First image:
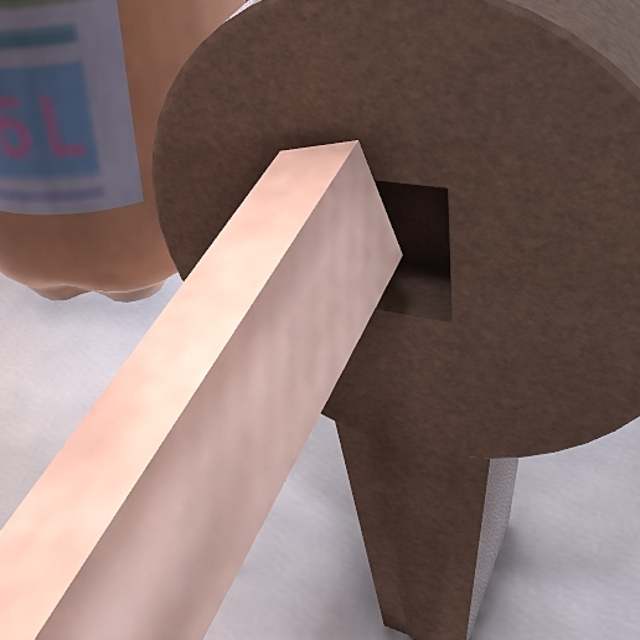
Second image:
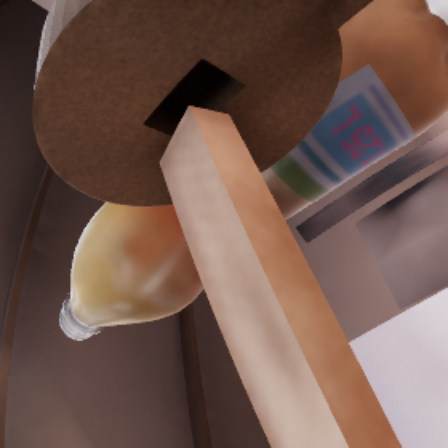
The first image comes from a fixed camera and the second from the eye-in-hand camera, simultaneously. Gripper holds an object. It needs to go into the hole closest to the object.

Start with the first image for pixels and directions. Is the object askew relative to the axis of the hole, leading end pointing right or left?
Left
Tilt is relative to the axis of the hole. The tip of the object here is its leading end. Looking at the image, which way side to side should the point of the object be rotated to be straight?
Right
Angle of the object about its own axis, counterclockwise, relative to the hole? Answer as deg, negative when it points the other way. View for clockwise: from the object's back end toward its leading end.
14
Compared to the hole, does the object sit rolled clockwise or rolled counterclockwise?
Counterclockwise
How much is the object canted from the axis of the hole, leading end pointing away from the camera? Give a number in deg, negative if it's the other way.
-3
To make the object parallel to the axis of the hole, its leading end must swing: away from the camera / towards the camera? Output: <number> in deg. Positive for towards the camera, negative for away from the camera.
-3
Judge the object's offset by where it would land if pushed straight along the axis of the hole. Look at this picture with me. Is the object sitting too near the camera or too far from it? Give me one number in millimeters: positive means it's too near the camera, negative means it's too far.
+3.8 mm
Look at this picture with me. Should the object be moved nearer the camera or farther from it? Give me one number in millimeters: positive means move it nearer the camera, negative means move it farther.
-3.8 mm
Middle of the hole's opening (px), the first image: (394, 250)
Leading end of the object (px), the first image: (341, 203)
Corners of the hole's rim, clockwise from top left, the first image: (335, 176), (447, 188), (452, 322), (349, 304)
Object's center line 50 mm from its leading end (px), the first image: (174, 472)
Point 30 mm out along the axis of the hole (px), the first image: (313, 388)
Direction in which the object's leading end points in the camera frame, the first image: [0.48, -0.60, 0.65]
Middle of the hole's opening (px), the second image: (193, 103)
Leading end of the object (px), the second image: (193, 138)
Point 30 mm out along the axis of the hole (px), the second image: (223, 183)
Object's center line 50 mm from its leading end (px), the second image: (257, 285)
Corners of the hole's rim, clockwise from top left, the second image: (202, 58), (246, 85), (188, 143), (142, 124)
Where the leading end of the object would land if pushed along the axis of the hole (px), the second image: (191, 133)
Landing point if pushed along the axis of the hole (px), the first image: (346, 196)
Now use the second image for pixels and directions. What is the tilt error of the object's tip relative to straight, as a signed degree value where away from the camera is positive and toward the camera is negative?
+2°
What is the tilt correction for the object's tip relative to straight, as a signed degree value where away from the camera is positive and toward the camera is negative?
-2°
